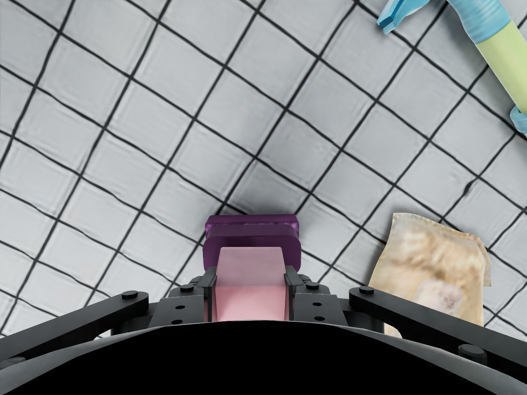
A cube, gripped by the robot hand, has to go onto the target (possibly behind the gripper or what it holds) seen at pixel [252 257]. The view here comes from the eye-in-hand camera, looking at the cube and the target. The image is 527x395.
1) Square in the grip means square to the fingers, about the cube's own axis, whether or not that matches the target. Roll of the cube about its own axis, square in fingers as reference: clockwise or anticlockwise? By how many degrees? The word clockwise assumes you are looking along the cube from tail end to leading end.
clockwise, 1°

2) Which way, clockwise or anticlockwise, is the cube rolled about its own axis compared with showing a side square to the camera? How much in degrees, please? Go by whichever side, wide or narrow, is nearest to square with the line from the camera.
0°

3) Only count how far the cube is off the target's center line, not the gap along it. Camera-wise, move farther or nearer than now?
Nearer

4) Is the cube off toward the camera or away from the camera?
away from the camera

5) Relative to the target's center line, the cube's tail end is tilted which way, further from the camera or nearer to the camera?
further

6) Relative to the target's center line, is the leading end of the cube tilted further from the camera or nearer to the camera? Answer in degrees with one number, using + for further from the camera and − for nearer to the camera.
-8

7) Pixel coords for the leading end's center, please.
(251, 270)

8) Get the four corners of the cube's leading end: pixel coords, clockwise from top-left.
(220, 246), (281, 246), (279, 292), (222, 293)

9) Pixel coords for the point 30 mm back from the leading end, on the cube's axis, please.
(250, 311)

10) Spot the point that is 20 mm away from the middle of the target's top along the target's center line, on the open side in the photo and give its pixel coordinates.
(251, 274)

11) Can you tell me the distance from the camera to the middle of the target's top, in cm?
17.0 cm

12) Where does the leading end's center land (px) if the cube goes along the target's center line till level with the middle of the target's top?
(251, 259)
